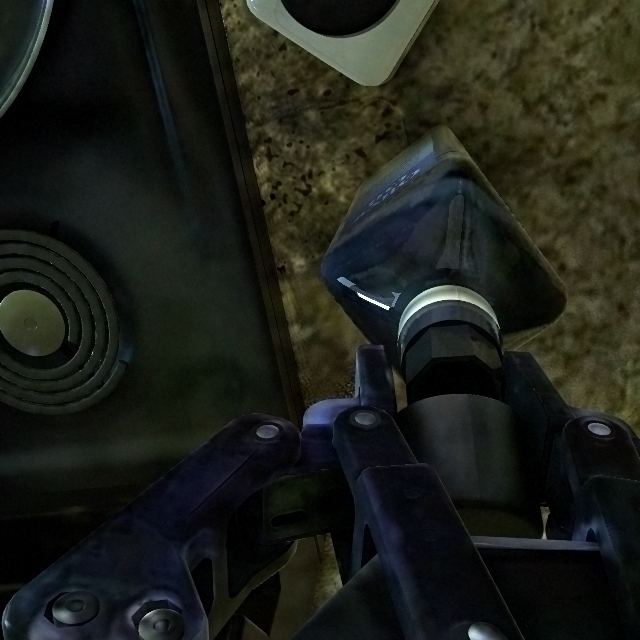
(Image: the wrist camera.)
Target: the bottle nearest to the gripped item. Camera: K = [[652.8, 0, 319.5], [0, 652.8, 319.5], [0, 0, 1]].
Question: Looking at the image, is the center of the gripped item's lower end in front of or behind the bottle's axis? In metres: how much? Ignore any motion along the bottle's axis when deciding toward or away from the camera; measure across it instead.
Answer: 0.000 m
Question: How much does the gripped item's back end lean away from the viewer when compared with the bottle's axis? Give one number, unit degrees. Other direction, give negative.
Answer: 27
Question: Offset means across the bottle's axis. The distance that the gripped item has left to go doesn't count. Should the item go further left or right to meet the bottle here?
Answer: right
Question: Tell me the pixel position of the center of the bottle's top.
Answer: (456, 401)
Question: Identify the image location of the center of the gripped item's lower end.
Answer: (453, 434)
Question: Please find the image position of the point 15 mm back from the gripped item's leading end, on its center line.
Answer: (459, 493)
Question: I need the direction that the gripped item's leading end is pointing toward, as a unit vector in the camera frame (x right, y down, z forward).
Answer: [0.05, -0.73, 0.68]
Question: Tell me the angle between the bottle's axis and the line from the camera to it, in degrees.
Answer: 27
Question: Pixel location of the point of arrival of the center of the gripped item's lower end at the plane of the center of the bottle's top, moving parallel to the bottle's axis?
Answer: (449, 403)
